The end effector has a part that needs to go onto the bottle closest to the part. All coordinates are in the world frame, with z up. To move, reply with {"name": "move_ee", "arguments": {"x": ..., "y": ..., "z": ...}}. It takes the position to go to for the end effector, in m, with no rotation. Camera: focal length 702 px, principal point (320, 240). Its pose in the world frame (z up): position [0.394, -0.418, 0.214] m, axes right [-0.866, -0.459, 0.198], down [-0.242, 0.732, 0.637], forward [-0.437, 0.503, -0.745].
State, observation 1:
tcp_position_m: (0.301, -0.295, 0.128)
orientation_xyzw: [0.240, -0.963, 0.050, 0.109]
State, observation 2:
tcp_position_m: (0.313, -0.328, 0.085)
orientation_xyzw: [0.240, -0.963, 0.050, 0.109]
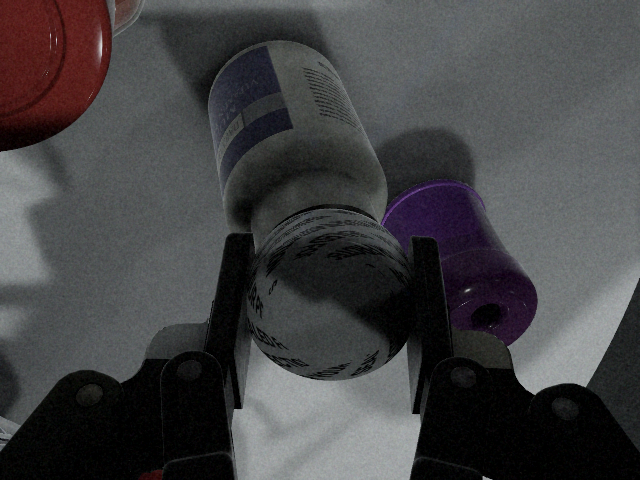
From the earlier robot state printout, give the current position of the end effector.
(0.313, -0.328, 0.085)

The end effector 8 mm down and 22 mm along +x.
{"name": "move_ee", "arguments": {"x": 0.335, "y": -0.328, "z": 0.077}}

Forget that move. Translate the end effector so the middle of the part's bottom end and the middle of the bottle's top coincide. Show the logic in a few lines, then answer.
Now at (0.313, -0.328, 0.085)
Move by (0.000, 0.000, -0.008)
x: 0.313 + 0.000 = 0.313
y: -0.328 + 0.000 = -0.328
z: 0.085 - 0.008 = 0.077
So: {"name": "move_ee", "arguments": {"x": 0.313, "y": -0.328, "z": 0.077}}

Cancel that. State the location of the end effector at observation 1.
(0.301, -0.295, 0.128)
